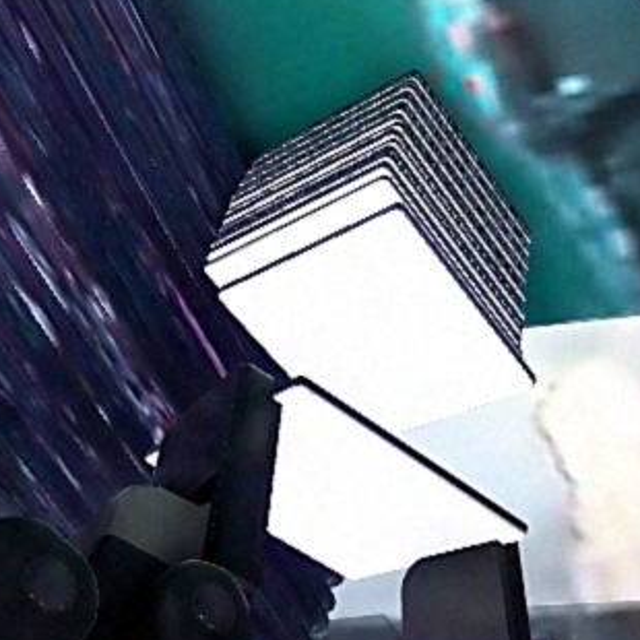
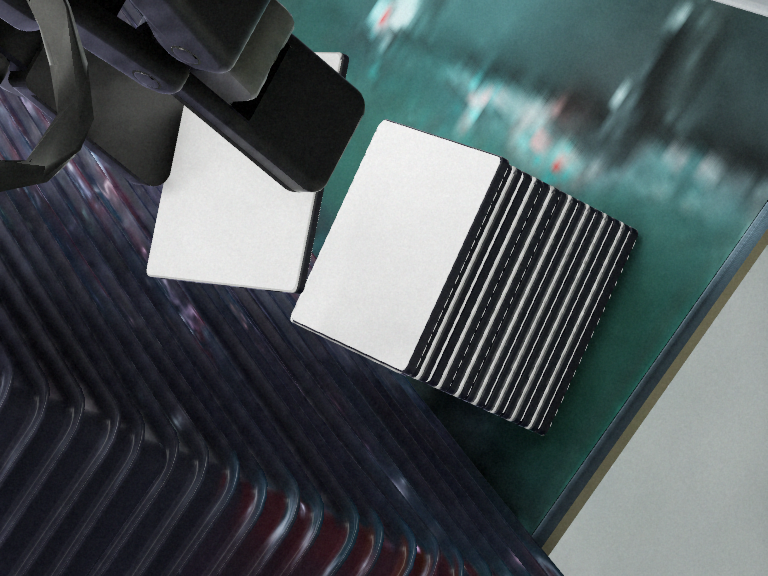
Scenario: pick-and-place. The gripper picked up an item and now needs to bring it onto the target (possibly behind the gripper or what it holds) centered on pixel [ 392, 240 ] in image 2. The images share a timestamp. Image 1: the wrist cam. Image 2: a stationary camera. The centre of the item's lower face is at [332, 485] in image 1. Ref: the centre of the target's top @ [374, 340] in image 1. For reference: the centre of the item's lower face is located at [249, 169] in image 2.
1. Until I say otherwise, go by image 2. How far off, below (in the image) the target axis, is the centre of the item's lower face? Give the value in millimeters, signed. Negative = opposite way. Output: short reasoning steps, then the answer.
Leading end at [249, 169], target at [392, 240]
Gap along the axis ≈ 35.5 mm
Pushed straight on, it lands at [393, 239]
Its miss has a component of 2.0 px toward the top of the picture
Scale that way ≈ 5.1 px/mm
Offset = 2.0 / 5.1 = 0.4 mm
Final answer: -0.4

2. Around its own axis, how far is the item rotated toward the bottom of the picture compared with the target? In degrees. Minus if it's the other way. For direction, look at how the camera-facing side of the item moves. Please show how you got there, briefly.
Across its leading end, its midline runs from [226, 286] to [272, 53]
Matched to the target, that would run from [214, 282] to [285, 55]
So it's rolled about 10° toward the top of the picture
Final answer: -10

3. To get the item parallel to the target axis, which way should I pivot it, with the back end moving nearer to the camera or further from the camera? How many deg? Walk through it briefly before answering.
Leading end at [249, 169]
10 mm back along its center line: [208, 158]
If it were straight, that would be at [207, 149]
The difference has a component of 3.8 px nearer to the camera
At about 2.43 px/mm, that's 3.8 / 2.43 = 1.6 mm
Its back end leans asin(1.6 / 10) = 9° that way, so its leading end points further from the camera
Final answer: 9° further

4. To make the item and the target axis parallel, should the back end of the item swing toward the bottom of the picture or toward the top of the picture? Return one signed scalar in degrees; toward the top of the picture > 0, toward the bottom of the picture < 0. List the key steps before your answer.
Leading end at [249, 169]
10 mm back along its center line: [208, 158]
If it were straight, that would be at [207, 149]
The difference has a component of 7.7 px toward the bottom of the picture
At about 5.32 px/mm, that's 7.7 / 5.32 = 1.4 mm
Its back end leans asin(1.4 / 10) = 8° that way, so its leading end points toward the top of the picture
Final answer: 8
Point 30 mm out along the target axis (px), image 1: [338, 459]
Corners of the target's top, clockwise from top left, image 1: [212, 294], [399, 204], [539, 387], [355, 450]
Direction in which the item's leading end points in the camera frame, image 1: [0.22, -0.71, 0.66]
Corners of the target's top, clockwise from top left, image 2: [382, 116], [504, 155], [403, 374], [288, 320]
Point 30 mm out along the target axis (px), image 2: [271, 182]
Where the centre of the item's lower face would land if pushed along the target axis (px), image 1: [377, 340]

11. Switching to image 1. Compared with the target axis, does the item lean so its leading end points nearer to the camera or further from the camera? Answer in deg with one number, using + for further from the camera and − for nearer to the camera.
-12

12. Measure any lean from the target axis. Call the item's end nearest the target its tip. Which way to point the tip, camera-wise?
Away from the camera.

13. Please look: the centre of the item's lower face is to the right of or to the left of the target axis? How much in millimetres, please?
0.4 mm right

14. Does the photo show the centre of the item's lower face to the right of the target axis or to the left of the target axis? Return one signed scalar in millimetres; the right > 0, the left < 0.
0.4
